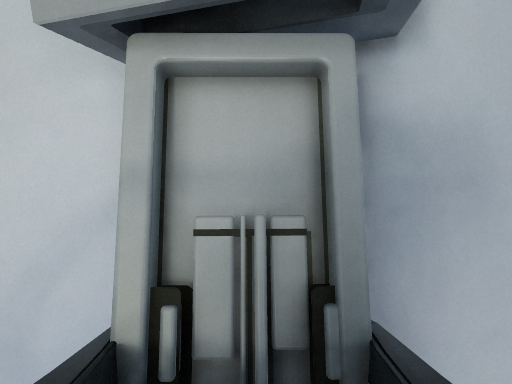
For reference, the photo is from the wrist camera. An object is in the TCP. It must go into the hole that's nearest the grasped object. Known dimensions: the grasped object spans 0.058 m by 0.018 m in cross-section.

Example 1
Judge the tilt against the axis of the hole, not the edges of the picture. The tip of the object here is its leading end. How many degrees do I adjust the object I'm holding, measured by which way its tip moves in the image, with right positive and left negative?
-5°

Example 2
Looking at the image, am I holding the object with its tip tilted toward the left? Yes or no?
No

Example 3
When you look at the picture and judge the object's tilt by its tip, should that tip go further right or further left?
The tip should go further left.

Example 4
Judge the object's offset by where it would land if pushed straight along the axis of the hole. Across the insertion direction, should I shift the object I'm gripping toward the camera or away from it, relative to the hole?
I should shift it toward the camera.

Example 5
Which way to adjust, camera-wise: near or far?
Near.

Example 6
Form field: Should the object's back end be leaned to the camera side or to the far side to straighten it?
The back end should be leaned 15° to the far side.

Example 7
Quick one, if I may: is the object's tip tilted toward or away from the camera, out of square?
Away

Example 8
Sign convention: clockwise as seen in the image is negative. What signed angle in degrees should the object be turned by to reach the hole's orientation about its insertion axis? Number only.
11

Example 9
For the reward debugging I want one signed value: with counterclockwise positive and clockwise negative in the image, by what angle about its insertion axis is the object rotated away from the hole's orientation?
-11°
